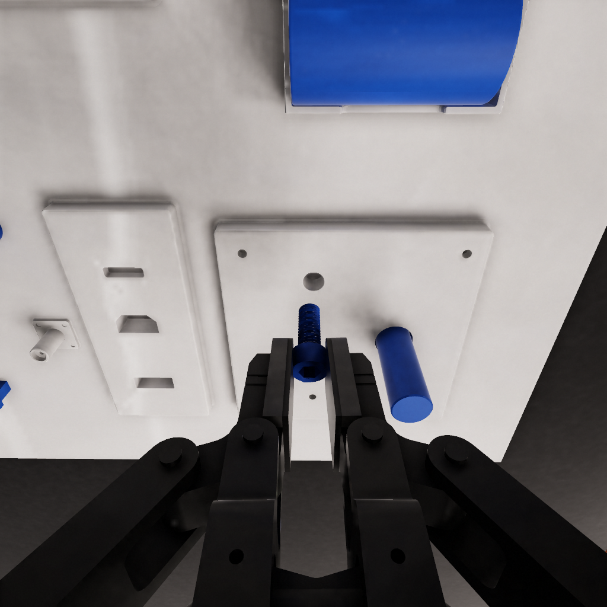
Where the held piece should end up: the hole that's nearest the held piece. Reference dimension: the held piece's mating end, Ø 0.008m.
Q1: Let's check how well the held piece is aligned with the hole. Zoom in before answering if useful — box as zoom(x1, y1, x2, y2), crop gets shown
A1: zoom(260, 240, 430, 410)
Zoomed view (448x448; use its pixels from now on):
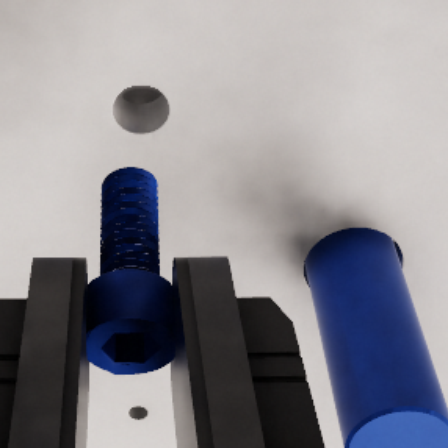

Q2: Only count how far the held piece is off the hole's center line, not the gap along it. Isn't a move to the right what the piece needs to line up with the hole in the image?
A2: Yes

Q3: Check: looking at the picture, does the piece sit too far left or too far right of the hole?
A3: Too far left

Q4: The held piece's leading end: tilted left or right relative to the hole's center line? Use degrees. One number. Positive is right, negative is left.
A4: 0

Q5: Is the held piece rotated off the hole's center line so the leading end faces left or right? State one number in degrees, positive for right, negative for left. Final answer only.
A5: 0

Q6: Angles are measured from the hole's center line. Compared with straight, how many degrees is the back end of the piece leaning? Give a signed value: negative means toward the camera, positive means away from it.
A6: +11°
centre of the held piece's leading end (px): (129, 185)
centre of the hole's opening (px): (140, 110)
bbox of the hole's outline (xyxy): [112, 86, 168, 133]
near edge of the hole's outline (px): (140, 86)
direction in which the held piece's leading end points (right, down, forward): [0.01, -0.72, 0.70]

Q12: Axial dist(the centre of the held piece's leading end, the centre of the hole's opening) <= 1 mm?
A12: no
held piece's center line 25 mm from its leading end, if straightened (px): (129, 300)
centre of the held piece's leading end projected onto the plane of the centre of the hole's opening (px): (129, 110)
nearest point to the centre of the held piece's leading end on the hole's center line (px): (142, 184)
